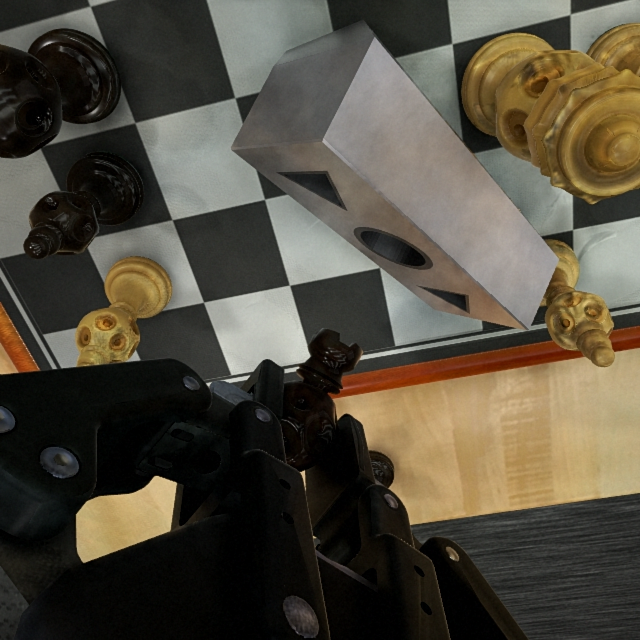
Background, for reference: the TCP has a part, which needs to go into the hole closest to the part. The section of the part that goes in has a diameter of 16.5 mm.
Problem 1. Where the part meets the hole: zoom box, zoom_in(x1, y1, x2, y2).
zoom_in(180, 140, 540, 500)
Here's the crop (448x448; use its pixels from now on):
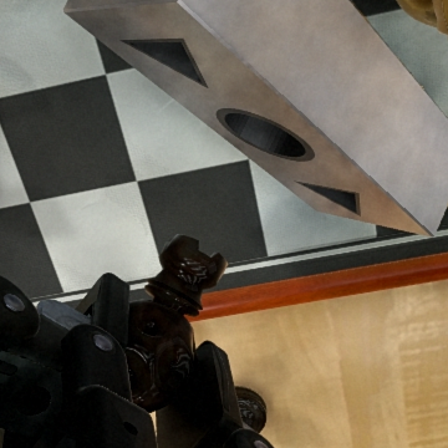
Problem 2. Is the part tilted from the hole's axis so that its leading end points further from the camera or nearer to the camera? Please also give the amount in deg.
Further, 9°
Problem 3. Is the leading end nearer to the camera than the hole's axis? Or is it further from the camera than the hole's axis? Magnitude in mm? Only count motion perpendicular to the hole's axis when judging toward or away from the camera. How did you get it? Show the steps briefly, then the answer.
Leading end at [199, 248], hole at [264, 135]
Gap along the axis ≈ 32.2 mm
Pushed straight in, it lands at [252, 136]
Its miss has a component of 6.1 px further from the camera
Scale that way ≈ 1.14 px/mm
Offset = 6.1 / 1.14 = 5.4 mm
So: Further, 5.4 mm
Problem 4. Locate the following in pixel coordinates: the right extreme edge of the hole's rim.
[304, 154]
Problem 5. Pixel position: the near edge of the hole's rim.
[270, 123]
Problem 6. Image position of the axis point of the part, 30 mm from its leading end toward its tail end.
[144, 355]
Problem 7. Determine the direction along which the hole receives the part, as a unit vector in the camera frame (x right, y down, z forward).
[0.43, -0.89, 0.13]
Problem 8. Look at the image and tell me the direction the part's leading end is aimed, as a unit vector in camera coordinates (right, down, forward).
[0.45, -0.85, 0.28]
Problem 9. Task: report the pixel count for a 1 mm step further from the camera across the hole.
1.2
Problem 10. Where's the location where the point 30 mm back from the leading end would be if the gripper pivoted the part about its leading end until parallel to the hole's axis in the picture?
[147, 357]
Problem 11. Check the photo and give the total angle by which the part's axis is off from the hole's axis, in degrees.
9°
